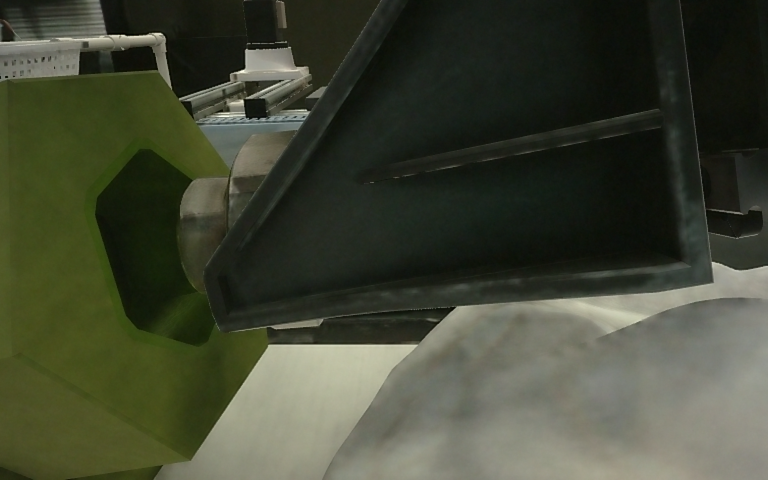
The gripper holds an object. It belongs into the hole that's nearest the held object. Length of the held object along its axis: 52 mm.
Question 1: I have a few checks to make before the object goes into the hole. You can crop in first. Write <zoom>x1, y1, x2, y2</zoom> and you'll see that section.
<zoom>0, 110, 370, 480</zoom>
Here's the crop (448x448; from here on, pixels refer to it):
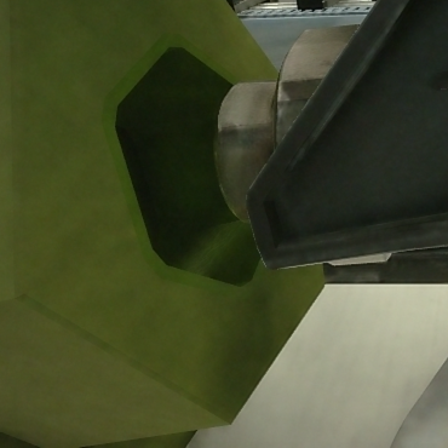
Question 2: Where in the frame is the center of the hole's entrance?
(211, 167)
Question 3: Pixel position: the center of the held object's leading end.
(243, 156)
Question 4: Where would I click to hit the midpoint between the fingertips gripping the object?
(300, 153)
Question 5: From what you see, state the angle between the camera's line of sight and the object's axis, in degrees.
67 deg
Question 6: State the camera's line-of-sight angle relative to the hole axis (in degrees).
56 deg
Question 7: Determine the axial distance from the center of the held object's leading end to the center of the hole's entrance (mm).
4.6 mm
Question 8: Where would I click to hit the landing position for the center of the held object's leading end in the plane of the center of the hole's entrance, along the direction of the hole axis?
(222, 161)
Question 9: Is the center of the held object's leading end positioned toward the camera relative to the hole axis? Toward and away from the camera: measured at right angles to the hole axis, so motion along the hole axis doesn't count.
No
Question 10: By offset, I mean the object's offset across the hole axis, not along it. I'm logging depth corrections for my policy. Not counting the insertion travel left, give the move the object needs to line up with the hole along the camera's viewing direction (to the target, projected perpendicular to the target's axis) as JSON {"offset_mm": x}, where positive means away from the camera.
{"offset_mm": -3.8}
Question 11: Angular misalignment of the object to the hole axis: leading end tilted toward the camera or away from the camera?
Toward
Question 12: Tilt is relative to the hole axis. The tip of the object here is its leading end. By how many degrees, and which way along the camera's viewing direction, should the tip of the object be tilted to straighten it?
8° away from the camera
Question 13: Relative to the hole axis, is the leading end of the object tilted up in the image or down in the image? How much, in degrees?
Up, 9 deg
